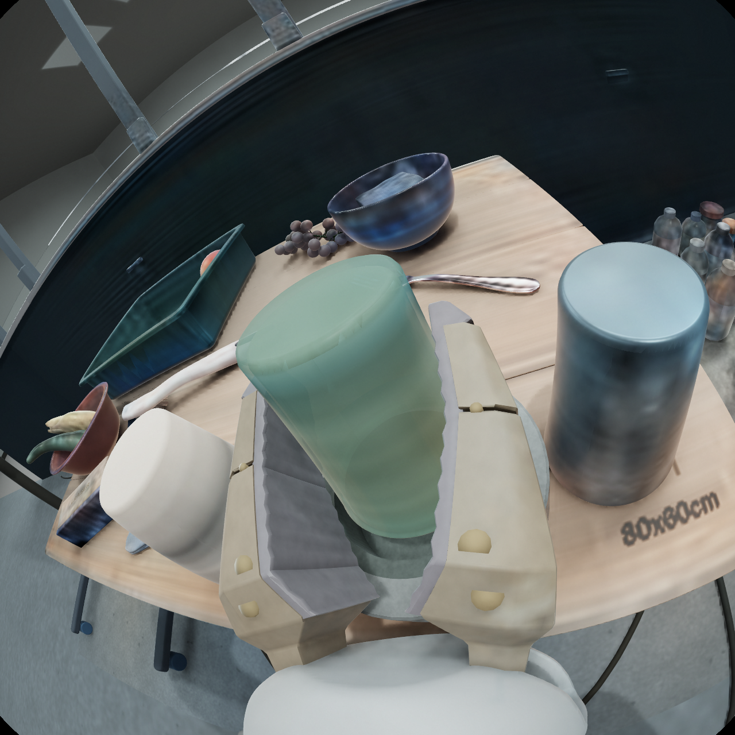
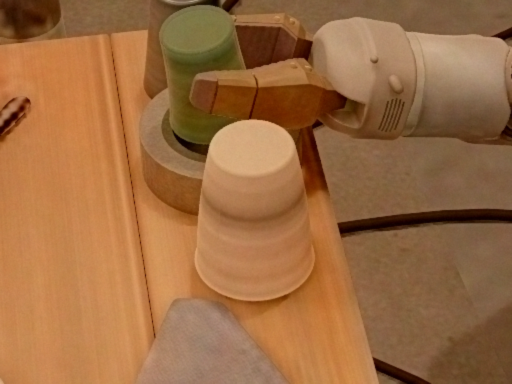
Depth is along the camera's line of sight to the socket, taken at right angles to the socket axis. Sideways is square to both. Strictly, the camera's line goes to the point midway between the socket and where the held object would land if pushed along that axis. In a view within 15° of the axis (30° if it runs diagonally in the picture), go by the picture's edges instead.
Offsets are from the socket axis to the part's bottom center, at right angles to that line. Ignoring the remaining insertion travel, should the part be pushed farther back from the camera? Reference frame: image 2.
No.
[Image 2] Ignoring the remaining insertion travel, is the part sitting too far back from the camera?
Yes.
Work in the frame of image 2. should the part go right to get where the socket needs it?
yes
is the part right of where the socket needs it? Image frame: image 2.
no
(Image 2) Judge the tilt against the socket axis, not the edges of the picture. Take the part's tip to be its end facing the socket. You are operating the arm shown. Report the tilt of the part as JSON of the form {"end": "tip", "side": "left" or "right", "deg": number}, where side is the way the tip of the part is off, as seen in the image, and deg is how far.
{"end": "tip", "side": "right", "deg": 8}
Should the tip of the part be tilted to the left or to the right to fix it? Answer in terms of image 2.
The tip should be tilted to the left.
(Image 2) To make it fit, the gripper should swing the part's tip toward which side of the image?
Left
